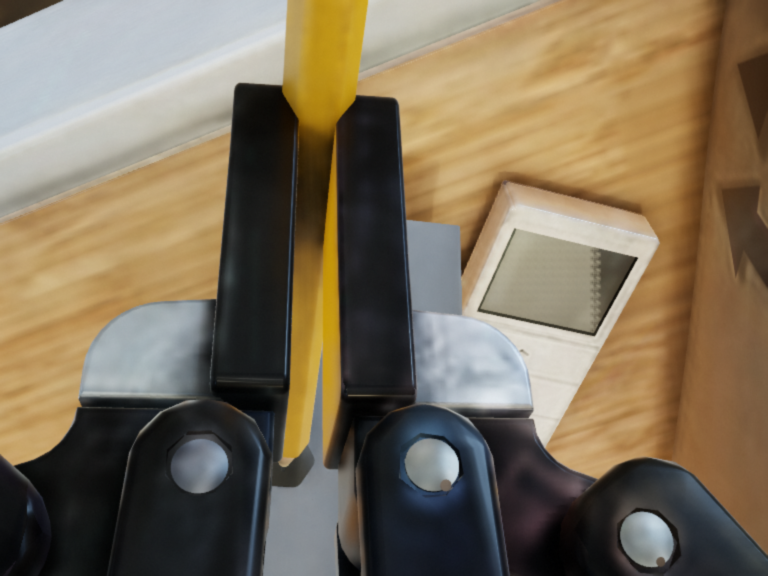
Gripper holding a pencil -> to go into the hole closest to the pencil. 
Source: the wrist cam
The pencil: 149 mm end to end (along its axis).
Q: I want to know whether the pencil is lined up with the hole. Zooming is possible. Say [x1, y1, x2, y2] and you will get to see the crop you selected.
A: [160, 360, 370, 570]
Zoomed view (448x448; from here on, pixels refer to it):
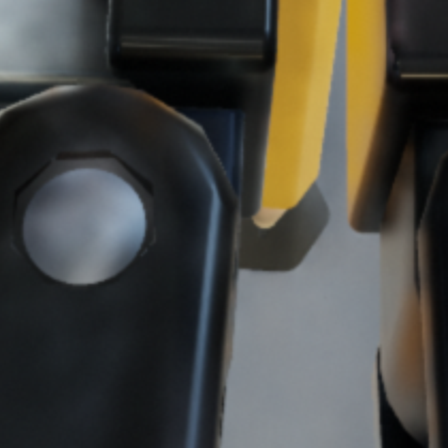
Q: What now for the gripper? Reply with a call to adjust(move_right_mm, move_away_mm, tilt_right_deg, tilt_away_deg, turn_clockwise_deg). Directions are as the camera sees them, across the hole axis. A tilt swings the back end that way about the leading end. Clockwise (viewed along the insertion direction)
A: adjust(-0.2, 2.9, 0, -4, 0)
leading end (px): (263, 236)
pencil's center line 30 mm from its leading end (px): (281, 47)
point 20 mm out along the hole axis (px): (272, 107)
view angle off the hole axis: 24.0°
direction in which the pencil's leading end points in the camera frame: [-0.13, 0.63, 0.77]
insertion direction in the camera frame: [-0.13, 0.57, 0.81]
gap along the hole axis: 1 mm
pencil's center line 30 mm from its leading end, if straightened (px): (279, 73)
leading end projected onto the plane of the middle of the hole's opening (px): (262, 242)
